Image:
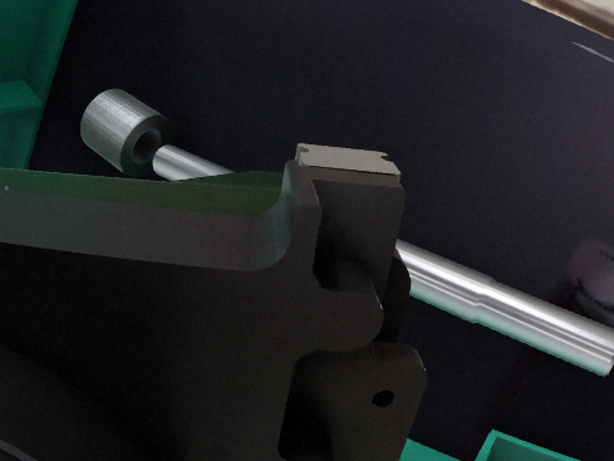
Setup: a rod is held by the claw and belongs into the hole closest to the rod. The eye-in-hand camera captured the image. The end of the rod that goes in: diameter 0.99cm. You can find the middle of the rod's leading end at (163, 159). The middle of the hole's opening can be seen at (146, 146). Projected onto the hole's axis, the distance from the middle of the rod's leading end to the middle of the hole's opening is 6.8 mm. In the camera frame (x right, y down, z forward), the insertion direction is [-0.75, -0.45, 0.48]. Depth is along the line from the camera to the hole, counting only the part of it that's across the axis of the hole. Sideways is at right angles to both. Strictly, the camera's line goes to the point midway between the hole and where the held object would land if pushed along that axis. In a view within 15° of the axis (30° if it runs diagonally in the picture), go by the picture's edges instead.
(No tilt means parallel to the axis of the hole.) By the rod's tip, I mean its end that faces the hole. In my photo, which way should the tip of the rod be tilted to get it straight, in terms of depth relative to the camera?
Toward the camera

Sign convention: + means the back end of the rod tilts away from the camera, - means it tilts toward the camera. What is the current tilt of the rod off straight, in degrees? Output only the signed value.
-12

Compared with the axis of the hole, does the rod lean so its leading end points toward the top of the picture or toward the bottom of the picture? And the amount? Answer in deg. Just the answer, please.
Down, 7°

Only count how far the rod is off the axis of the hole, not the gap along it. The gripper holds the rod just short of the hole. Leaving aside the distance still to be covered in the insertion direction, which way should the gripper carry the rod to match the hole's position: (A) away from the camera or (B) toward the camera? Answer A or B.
B

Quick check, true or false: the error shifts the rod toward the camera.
False
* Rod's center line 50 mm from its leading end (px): (287, 215)
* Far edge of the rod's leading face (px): (173, 165)
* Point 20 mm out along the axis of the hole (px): (191, 177)
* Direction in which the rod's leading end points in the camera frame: [-0.72, -0.27, 0.63]
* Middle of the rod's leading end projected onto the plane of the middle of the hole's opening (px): (149, 149)
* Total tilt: 14°
